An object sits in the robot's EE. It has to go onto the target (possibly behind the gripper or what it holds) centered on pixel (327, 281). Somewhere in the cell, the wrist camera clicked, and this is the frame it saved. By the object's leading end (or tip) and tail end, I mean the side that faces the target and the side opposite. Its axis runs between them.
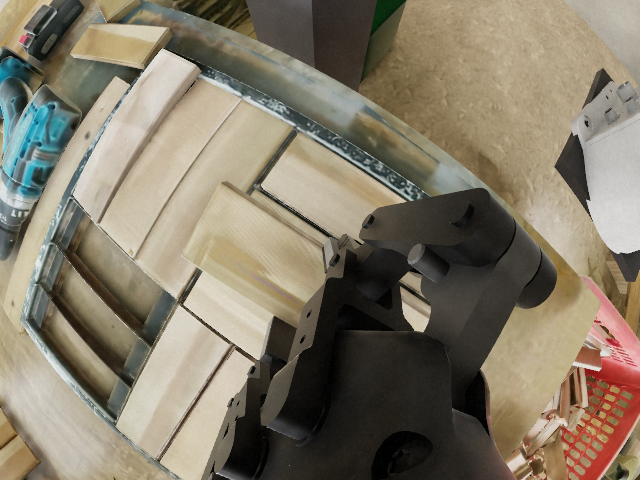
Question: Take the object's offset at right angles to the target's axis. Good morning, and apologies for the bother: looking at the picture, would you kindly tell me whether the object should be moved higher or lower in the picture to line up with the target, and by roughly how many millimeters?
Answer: Higher, by 2.6 mm
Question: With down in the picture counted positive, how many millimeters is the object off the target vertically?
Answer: 2.6 mm
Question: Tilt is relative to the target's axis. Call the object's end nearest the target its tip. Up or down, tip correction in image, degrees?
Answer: Down 18°
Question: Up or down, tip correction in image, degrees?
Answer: Down 18°
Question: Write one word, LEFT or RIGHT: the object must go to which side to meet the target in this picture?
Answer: RIGHT
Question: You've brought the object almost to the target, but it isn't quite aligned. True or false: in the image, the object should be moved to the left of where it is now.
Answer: False
